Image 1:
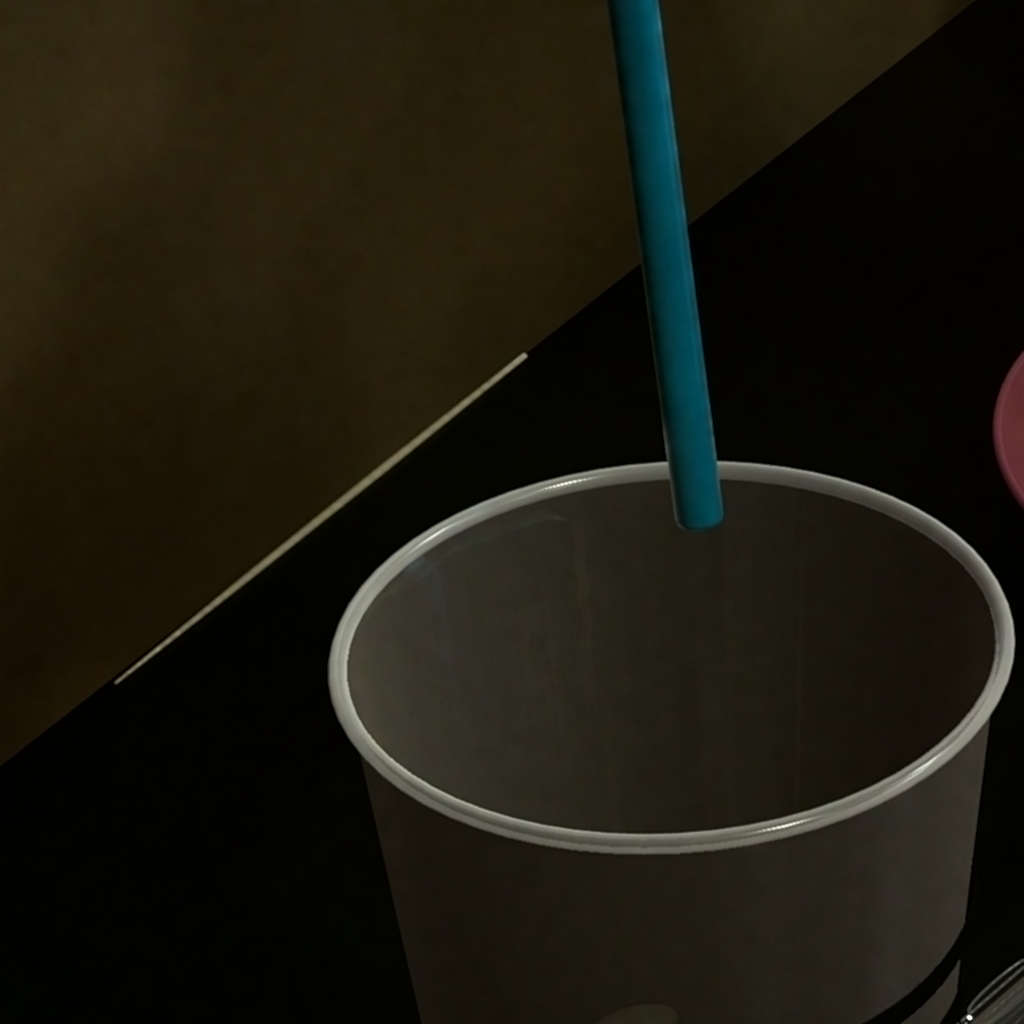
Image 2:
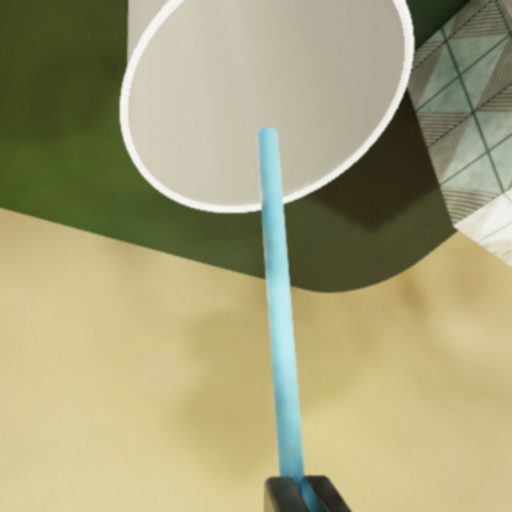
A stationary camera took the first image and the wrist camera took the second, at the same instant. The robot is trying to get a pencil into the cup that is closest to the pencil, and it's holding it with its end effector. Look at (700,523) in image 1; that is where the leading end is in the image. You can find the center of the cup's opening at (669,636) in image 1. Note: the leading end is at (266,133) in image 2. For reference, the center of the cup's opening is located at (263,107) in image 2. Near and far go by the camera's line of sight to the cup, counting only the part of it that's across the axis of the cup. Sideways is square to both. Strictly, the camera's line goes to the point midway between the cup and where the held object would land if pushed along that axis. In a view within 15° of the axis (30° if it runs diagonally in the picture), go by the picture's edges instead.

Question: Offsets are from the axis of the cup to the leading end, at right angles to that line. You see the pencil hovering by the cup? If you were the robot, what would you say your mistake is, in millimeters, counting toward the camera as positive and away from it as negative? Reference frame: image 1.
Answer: -2.0 mm

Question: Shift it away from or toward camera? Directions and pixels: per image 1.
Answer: Toward

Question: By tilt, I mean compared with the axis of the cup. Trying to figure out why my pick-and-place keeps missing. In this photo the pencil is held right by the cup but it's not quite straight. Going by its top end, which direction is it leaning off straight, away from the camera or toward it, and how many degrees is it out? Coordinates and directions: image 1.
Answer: Away from the camera, 6°

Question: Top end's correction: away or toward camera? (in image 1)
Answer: toward
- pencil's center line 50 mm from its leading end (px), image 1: (657,193)
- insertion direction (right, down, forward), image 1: [0.08, 0.85, 0.52]
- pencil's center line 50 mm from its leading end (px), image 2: (276,265)
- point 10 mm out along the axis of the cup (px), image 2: (268,129)
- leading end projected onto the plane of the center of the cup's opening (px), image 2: (258,94)
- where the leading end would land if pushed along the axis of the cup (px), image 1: (706,626)

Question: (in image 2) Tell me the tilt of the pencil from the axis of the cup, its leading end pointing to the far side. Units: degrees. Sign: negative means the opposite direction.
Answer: -2

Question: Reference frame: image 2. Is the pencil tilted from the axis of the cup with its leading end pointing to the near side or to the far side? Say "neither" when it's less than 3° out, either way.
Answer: neither

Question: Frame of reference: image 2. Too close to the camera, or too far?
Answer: Too close.

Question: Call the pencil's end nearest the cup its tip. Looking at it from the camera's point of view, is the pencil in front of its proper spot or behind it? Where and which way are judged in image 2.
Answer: front
